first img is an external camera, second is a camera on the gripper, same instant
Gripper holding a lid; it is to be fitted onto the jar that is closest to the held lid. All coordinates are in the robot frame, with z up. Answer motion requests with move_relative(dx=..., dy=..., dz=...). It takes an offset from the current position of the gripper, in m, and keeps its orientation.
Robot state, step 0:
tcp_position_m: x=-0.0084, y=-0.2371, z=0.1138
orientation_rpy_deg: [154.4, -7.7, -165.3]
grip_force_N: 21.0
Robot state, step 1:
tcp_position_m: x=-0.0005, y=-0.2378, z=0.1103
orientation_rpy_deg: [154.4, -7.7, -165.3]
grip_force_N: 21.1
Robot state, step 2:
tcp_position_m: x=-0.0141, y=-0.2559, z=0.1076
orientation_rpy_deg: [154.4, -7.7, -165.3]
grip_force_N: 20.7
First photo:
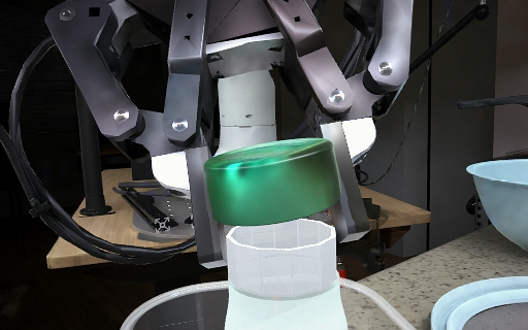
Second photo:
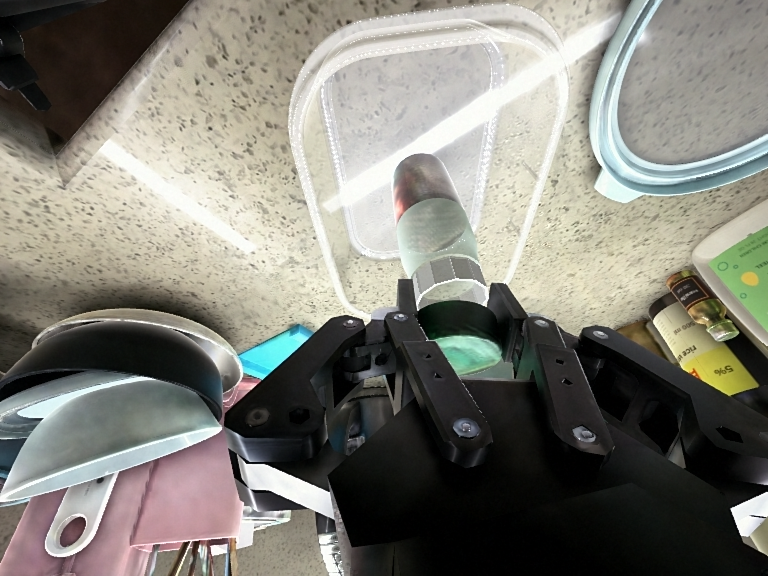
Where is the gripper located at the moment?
x=-0.0141, y=-0.2559, z=0.1076
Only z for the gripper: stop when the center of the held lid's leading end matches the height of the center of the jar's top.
move_relative(dx=0.0000, dy=0.0000, dz=-0.0104)
